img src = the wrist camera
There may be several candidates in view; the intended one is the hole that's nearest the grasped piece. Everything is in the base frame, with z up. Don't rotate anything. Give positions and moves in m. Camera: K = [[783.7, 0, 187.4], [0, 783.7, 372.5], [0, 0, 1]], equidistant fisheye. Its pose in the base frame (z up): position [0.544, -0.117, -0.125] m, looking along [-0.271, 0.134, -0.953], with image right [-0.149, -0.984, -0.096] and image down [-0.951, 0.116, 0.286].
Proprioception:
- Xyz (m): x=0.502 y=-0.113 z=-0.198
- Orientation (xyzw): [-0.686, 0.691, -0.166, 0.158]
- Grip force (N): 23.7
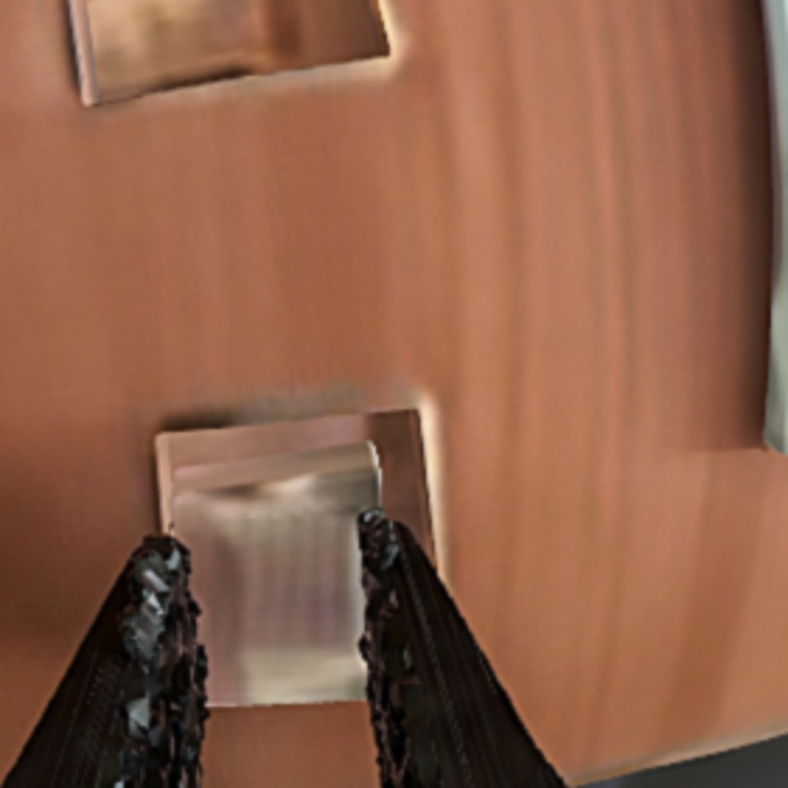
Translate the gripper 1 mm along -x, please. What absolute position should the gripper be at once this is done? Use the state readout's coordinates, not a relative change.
x=0.501 y=-0.113 z=-0.198
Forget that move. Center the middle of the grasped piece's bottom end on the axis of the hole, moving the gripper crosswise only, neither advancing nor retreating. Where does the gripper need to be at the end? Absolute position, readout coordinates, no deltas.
x=0.501 y=-0.115 z=-0.198
